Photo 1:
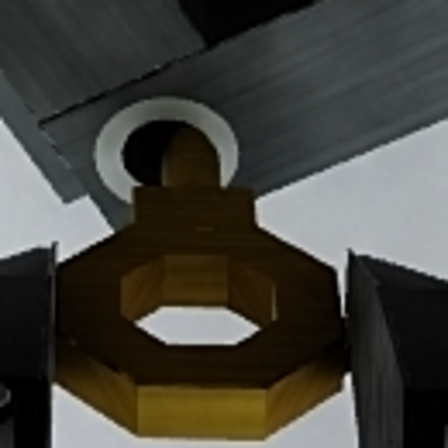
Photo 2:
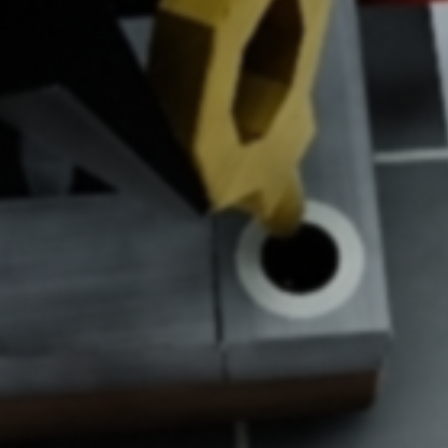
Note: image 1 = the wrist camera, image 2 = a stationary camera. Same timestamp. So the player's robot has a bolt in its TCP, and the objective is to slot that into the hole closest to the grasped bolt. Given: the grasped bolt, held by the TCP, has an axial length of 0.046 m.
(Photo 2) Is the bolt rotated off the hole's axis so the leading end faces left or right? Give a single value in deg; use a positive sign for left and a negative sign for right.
-7

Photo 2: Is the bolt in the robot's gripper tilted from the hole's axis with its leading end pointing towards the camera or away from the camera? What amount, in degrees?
towards, 3°

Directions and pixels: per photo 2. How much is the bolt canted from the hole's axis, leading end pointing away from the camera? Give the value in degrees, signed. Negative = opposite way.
-3

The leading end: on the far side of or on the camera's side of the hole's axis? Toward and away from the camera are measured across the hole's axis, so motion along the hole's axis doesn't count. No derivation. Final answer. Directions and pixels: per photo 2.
far side

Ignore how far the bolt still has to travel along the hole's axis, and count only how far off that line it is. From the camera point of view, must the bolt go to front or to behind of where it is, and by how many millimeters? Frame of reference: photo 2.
To front, 3.4 mm
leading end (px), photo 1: (189, 140)
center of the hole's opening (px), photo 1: (166, 154)
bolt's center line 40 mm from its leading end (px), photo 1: (199, 375)
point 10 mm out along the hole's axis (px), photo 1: (168, 217)
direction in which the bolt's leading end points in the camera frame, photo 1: [0.04, -0.39, 0.92]
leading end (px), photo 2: (283, 225)
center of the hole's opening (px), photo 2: (300, 257)
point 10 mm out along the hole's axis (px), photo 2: (300, 220)
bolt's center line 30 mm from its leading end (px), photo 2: (244, 74)
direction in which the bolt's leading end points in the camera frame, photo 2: [0.06, 0.36, 0.93]
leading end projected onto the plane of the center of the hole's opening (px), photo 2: (283, 230)
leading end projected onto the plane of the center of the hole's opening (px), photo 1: (189, 130)

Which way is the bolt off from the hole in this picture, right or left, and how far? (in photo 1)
Right, 2.4 mm

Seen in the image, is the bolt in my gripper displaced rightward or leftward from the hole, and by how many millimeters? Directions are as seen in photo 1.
Rightward, 2.4 mm

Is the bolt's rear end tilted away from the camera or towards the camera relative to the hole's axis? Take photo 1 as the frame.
towards

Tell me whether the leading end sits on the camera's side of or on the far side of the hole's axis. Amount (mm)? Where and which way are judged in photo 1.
camera's side, 3.1 mm

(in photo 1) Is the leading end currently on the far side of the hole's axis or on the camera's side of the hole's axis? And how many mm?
camera's side, 3.1 mm
